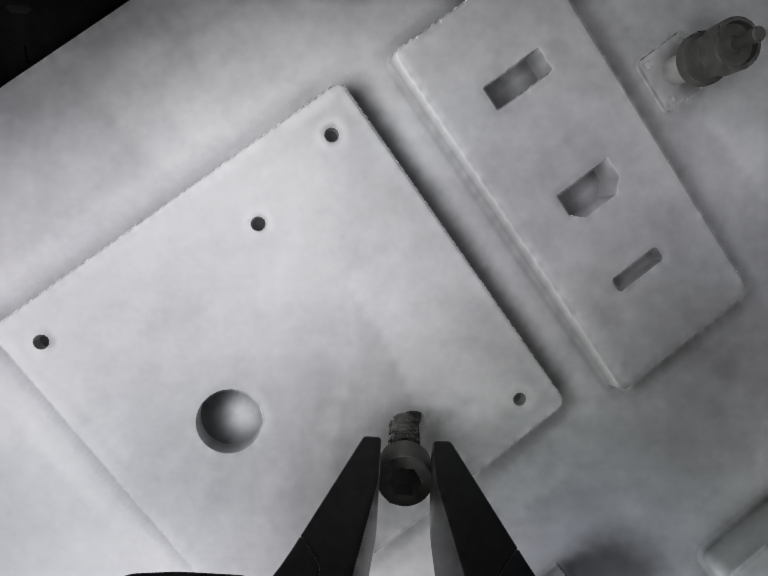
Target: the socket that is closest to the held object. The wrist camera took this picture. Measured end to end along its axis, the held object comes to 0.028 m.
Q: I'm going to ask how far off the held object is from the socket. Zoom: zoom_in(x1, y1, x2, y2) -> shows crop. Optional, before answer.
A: zoom_in(350, 390, 460, 500)
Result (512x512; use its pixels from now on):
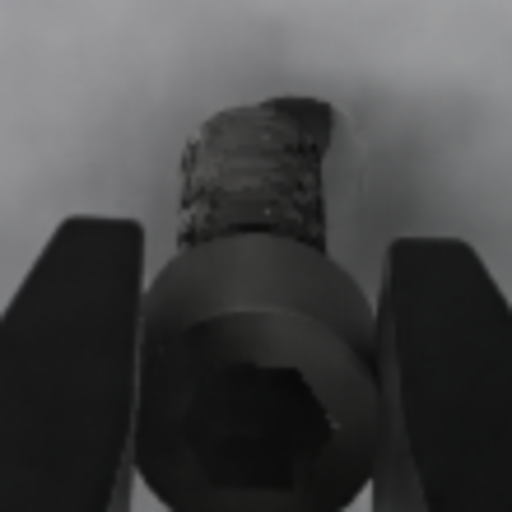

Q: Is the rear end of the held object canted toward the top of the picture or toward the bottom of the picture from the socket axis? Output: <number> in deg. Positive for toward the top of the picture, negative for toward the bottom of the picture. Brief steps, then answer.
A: Leading end at (250, 165)
20 mm back along its center line: (254, 340)
If it were straight, that would be at (320, 282)
The difference has a component of 57.9 px toward the bottom of the picture
At about 18.99 px/mm, that's 57.9 / 18.99 = 3.0 mm
Its rear end leans asin(3.0 / 20) = 9° that way, so its leading end points toward the top of the picture
Answer: -9

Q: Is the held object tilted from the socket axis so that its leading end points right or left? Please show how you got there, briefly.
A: Leading end at (250, 165)
20 mm back along its center line: (254, 340)
If it were straight, that would be at (320, 282)
The difference has a component of 64.1 px left
At about 19.14 px/mm, that's 64.1 / 19.14 = 3.3 mm
Its rear end leans asin(3.3 / 20) = 9° that way, so its leading end points right
Answer: Right

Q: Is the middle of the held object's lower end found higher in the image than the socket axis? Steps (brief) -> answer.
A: Leading end at (250, 165), socket at (292, 170)
Gap along the axis ≈ 3.8 mm
Pushed straight in, it lands at (238, 146)
Its miss has a component of 26.3 px toward the top of the picture
Scale that way ≈ 16.36 px/mm
Offset = 26.3 / 16.36 = 1.6 mm
Answer: Yes
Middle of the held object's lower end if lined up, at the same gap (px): (304, 189)
